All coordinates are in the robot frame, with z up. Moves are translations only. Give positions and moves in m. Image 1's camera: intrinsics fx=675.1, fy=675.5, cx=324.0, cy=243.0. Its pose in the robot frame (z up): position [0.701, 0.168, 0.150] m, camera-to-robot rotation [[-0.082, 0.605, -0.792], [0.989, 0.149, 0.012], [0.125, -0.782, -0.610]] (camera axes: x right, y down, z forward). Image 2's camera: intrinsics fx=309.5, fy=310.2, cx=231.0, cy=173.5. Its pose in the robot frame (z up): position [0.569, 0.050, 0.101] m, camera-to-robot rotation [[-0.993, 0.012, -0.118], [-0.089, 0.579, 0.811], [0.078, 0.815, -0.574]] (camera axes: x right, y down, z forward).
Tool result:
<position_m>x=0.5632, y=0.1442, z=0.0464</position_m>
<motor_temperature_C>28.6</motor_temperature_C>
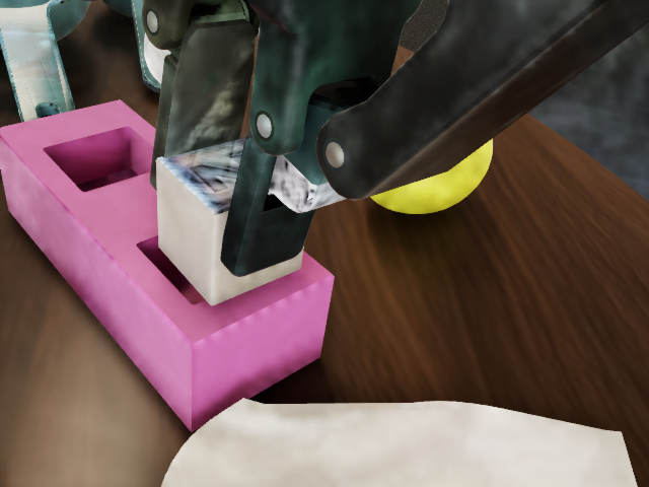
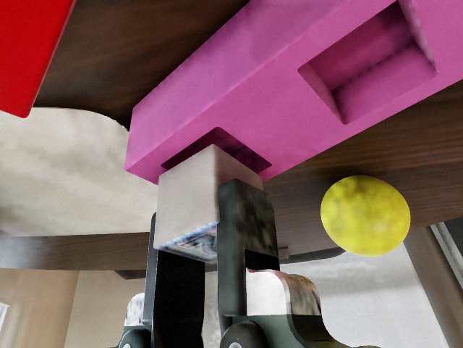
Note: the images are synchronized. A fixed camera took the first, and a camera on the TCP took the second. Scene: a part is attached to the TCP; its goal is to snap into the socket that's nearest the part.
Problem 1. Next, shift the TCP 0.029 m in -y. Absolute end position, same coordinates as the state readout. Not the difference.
x=0.5632, y=0.1152, z=0.0464
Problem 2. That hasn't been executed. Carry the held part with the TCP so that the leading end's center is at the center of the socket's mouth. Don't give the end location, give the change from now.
x=-0.0021, y=-0.0054, z=-0.0008
